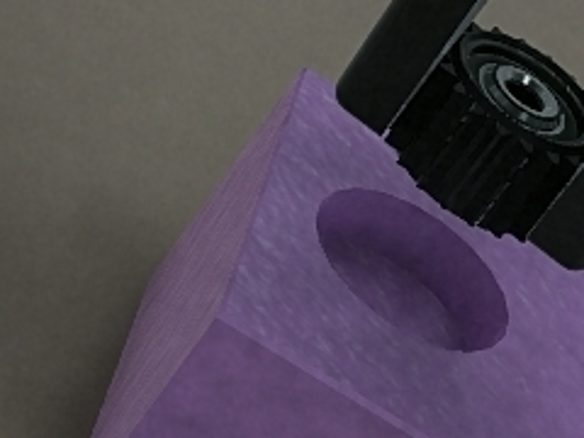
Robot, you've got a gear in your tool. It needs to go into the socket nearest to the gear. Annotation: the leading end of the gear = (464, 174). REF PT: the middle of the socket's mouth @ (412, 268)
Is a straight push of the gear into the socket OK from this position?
No. Shift the gear 1.6 mm right. Then push it straight in.

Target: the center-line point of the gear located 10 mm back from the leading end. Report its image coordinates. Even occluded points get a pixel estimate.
(521, 99)

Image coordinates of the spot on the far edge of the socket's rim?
(446, 224)

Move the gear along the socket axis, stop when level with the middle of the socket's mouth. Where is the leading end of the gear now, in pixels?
(400, 259)

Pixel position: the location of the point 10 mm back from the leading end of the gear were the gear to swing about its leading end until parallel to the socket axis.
(520, 100)

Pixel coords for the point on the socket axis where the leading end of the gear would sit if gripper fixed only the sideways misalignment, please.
(477, 184)

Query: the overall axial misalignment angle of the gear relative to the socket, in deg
1°
